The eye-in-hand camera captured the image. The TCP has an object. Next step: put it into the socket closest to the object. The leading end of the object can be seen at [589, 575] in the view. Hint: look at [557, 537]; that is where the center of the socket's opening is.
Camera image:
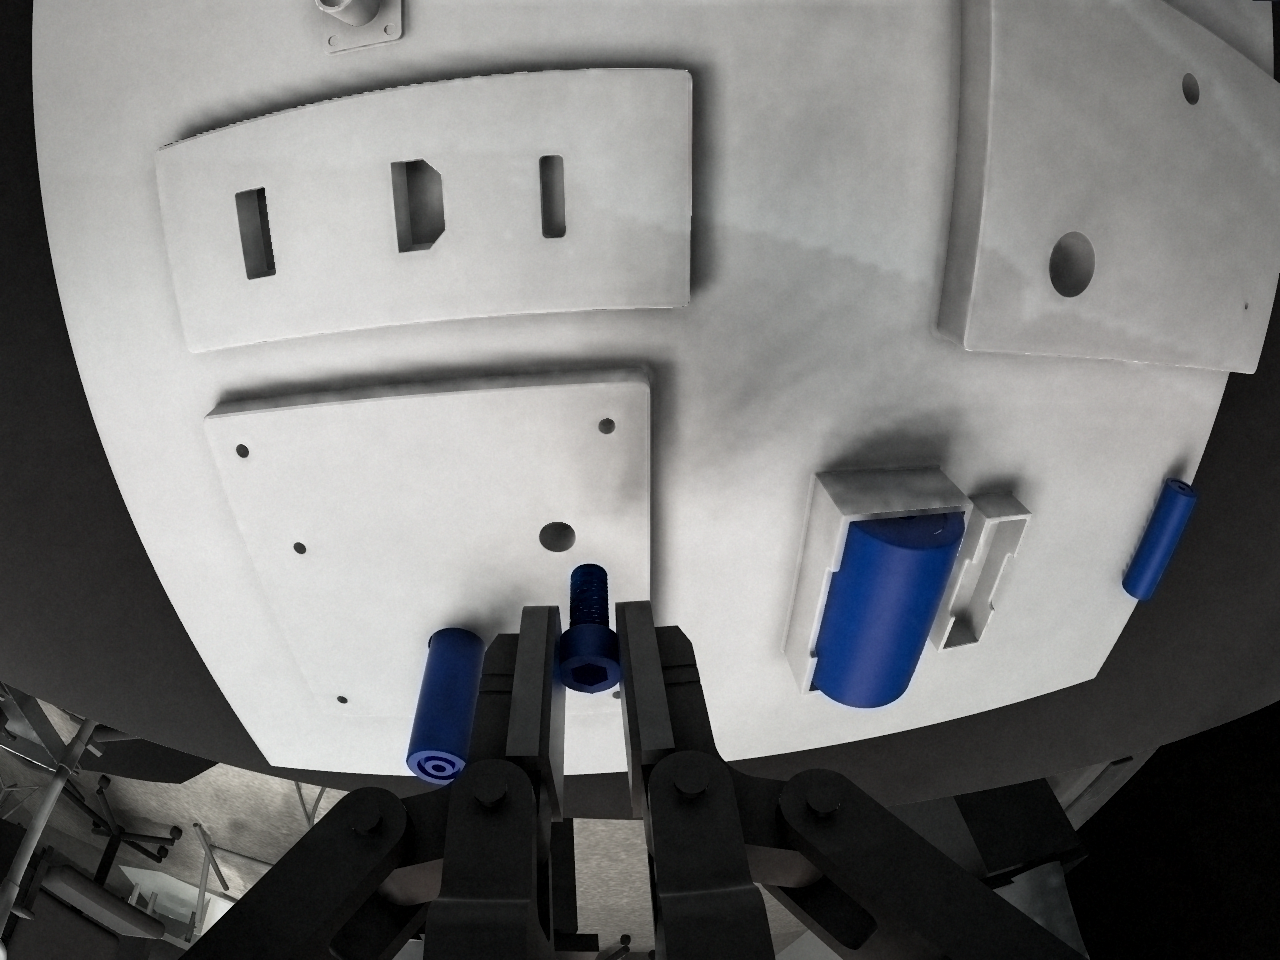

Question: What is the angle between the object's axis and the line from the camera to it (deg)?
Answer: 44 deg
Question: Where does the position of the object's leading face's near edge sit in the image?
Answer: [589, 561]
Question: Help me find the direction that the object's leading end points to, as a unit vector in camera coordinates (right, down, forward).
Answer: [-0.07, -0.57, 0.82]
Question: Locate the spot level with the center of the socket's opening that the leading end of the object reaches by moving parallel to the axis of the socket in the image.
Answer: [587, 536]
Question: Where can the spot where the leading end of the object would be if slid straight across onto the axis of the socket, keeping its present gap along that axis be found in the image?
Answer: [556, 576]
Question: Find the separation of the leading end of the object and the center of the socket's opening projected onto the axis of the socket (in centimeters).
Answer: 1.51 cm
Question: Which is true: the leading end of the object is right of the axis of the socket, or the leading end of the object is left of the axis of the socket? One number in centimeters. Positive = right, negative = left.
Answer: +0.73
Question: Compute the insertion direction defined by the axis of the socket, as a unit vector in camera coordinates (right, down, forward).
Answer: [-0.10, -0.50, 0.86]
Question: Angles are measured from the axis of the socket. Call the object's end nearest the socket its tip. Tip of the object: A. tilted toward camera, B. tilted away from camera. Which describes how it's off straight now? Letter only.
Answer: A
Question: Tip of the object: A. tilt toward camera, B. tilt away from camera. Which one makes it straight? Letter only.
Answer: B
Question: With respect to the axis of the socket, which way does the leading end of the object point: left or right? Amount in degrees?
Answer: right, 1 deg
